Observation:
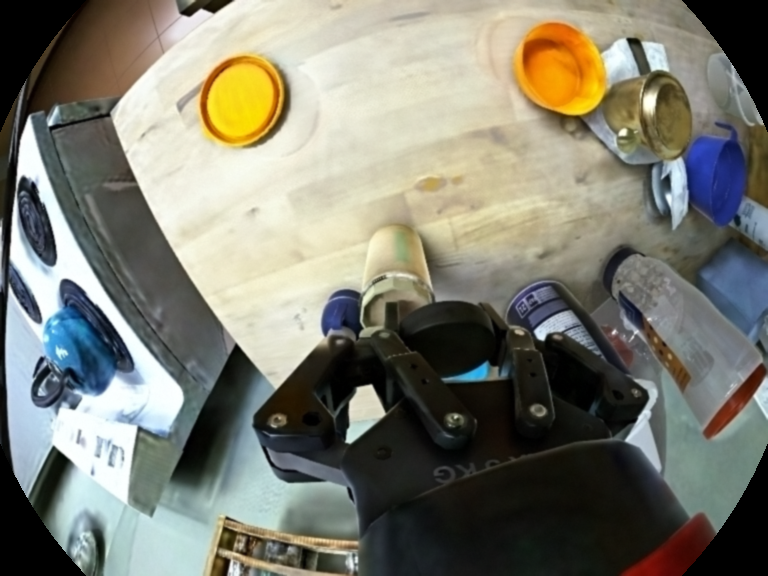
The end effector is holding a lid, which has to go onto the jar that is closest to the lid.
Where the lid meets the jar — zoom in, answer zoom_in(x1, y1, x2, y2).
zoom_in(220, 180, 490, 450)
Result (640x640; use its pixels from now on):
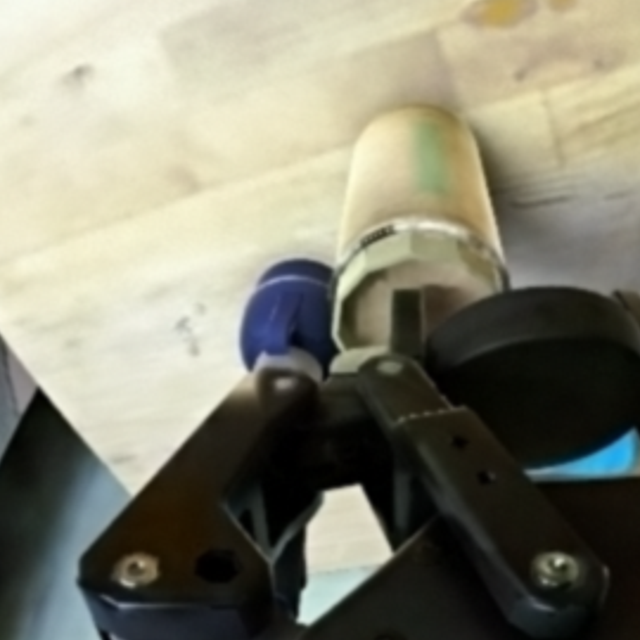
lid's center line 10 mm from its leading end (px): (536, 401)
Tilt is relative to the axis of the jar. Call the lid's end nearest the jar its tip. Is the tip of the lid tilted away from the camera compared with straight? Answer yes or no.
no
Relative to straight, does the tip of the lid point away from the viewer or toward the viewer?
toward
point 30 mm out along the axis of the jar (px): (420, 417)
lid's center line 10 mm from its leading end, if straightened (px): (537, 396)
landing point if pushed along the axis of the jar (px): (519, 306)
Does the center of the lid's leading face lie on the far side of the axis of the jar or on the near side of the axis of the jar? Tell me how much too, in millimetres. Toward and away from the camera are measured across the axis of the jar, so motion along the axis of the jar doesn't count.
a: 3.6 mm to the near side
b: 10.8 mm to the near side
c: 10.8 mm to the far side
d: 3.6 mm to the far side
a
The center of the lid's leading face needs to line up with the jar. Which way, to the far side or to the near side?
far side
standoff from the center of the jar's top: 20.8 mm
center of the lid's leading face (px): (531, 364)
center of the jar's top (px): (420, 328)
